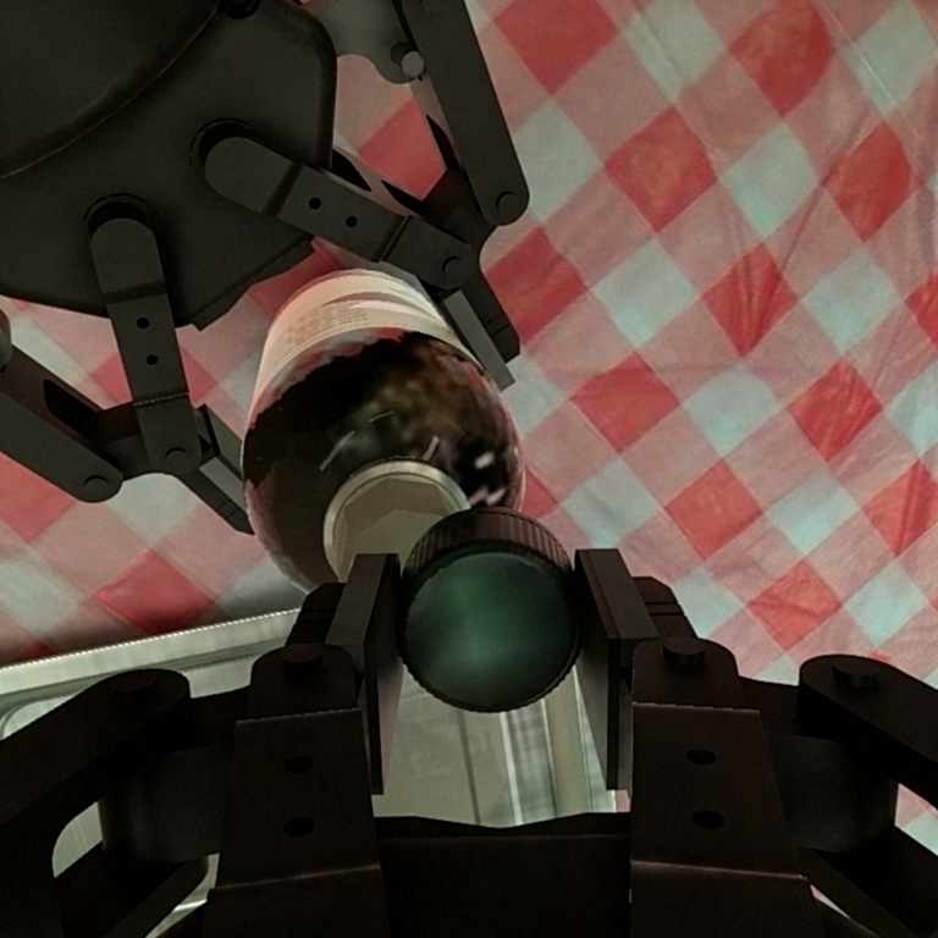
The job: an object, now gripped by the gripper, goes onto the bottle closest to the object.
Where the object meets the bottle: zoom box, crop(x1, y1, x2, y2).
crop(240, 340, 770, 870)
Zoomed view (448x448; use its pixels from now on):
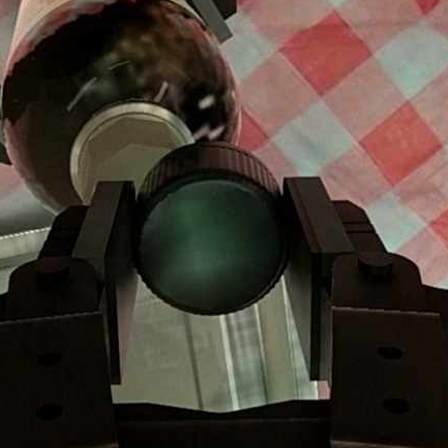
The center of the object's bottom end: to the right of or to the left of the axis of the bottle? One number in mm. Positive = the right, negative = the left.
12
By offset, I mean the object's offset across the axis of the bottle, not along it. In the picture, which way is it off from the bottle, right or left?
right
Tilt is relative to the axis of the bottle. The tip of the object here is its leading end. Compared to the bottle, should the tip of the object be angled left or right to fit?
Left.
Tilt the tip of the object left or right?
Left
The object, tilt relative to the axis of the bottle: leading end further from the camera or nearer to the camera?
Further
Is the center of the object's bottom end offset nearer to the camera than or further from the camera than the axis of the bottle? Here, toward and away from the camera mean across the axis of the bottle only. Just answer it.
Further
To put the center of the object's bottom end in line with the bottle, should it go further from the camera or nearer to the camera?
Nearer
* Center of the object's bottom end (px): (209, 210)
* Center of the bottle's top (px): (141, 191)
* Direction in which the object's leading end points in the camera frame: [0.00, -0.27, 0.96]
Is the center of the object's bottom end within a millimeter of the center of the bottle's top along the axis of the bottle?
No
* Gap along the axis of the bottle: 8 mm
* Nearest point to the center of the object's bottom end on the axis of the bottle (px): (145, 208)
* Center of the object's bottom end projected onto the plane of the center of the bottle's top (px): (202, 194)
